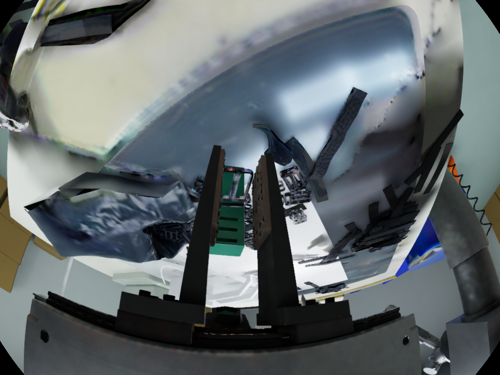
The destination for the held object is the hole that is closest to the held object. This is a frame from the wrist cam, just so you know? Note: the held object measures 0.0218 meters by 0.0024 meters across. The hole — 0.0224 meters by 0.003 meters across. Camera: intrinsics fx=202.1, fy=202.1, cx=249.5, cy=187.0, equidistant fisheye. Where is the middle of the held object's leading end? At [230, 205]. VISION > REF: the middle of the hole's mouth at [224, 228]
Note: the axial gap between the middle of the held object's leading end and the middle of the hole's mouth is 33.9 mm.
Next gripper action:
Turn the held object 4.9° clockwise, as seen from its rear end. Shift the held object 0.8 mm to the left. Then guide it straight in.

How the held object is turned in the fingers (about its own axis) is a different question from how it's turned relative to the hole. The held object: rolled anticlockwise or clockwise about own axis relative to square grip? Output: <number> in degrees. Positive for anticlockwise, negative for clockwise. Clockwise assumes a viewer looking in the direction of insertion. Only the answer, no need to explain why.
5.1

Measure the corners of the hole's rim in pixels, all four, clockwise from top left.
[211, 226], [237, 228], [237, 231], [211, 229]

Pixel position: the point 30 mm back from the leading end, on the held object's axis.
[236, 176]

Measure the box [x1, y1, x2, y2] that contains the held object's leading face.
[215, 203, 245, 207]

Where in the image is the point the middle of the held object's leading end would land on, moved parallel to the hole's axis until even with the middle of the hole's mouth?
[225, 228]

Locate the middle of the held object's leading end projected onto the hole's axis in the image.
[229, 205]
